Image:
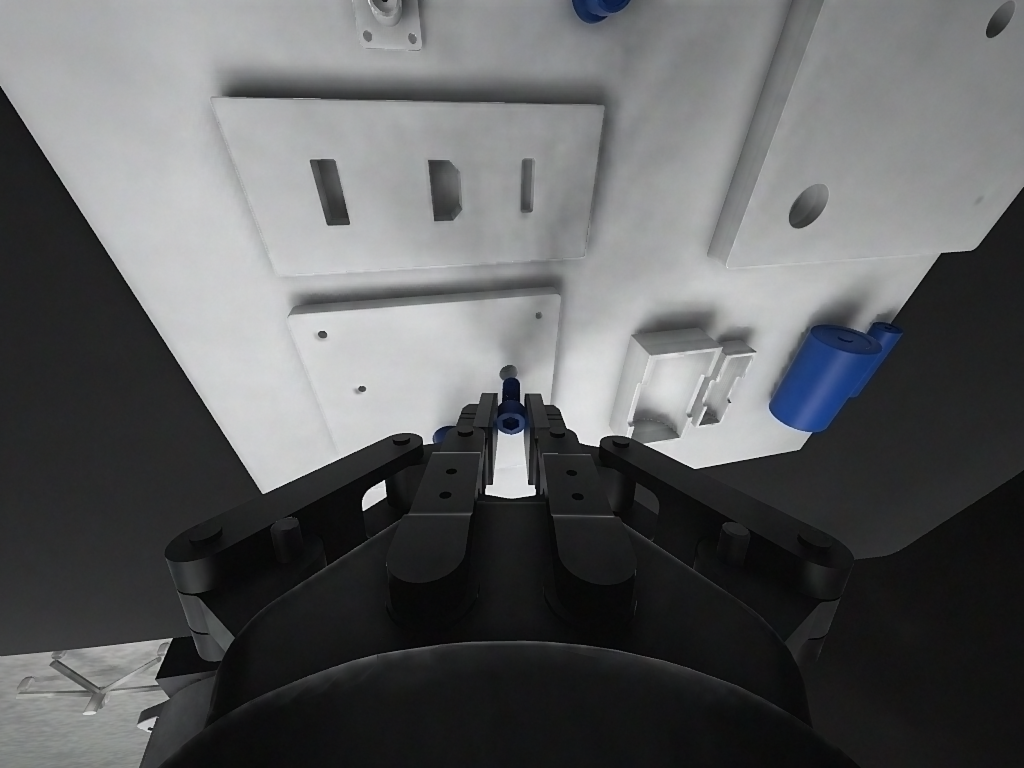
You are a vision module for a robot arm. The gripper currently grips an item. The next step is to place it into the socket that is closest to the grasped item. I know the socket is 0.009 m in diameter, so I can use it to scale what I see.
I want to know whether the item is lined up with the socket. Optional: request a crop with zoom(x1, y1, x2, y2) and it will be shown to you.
zoom(470, 330, 570, 430)
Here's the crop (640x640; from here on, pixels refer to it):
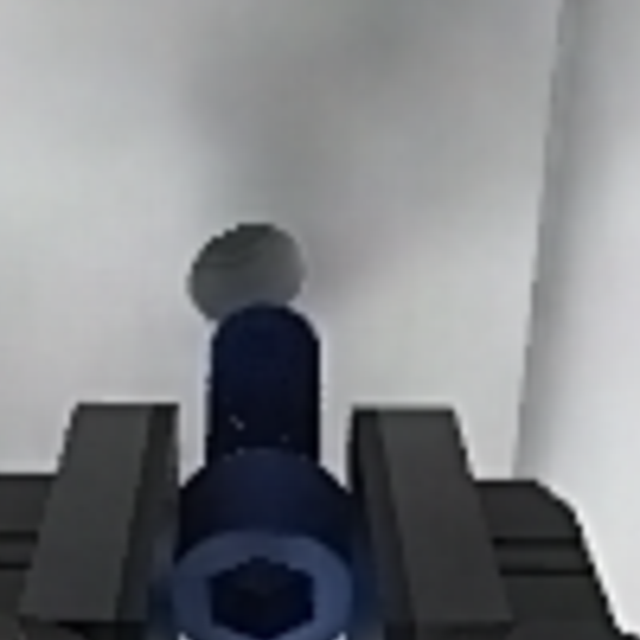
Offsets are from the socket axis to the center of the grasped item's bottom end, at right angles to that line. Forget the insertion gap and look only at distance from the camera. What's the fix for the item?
Move it toward the camera.
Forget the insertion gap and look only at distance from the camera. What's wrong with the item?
Too far from the camera.
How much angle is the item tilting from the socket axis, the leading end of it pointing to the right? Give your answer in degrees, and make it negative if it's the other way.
12
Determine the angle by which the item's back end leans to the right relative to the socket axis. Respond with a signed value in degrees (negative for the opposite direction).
-12
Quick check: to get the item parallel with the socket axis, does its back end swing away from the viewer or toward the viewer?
away
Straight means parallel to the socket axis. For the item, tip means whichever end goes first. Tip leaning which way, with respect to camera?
Away from the camera.
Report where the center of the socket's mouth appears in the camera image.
(248, 276)
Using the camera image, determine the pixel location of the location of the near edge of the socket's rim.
(231, 231)
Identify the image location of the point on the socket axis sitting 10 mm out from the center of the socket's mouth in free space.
(277, 355)
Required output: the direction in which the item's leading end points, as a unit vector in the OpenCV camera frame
[0.00, -0.60, 0.80]
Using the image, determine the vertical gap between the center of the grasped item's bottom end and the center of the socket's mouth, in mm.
5 mm
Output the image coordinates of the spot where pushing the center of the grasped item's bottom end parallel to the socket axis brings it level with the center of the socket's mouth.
(249, 304)
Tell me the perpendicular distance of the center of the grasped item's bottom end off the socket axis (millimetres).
3 mm
